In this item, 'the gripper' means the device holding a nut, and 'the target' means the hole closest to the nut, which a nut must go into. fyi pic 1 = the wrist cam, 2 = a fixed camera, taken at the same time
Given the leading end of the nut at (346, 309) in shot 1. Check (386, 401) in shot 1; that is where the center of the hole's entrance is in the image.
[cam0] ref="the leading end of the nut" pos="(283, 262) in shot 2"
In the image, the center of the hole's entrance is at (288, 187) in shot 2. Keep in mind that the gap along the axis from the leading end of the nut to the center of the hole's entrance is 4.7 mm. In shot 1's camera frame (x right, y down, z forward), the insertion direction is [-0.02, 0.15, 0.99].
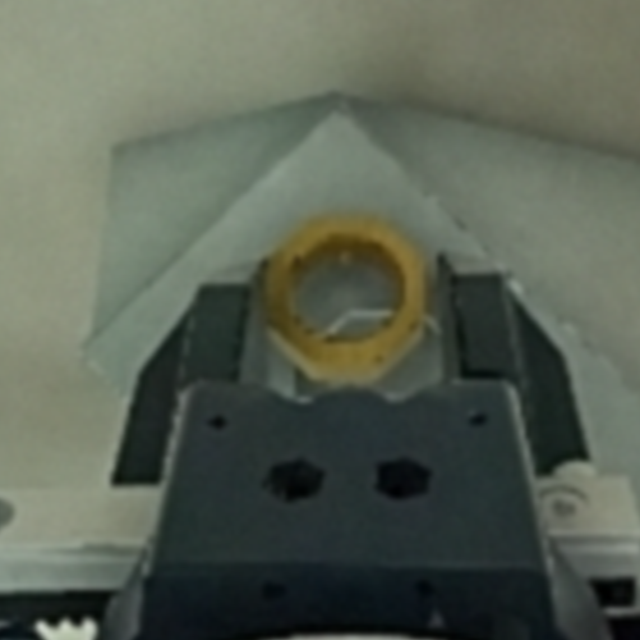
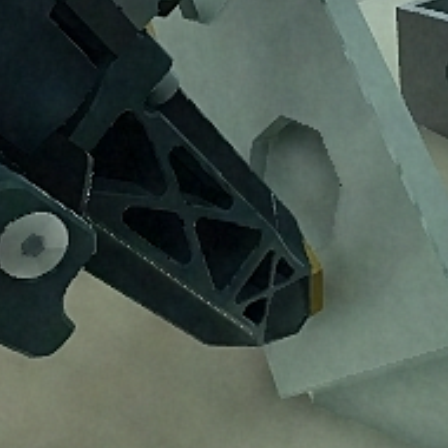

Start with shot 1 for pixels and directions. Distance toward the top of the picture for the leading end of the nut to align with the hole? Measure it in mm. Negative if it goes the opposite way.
-16

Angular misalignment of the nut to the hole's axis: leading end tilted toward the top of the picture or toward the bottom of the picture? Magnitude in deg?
Down, 14°

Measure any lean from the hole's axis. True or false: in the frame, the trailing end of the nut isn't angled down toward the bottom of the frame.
True
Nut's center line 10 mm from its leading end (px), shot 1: (344, 287)
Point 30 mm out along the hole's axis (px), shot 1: (394, 387)
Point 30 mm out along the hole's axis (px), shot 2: (183, 202)
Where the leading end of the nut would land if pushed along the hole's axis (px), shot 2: (298, 259)
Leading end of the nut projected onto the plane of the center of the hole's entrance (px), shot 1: (346, 313)
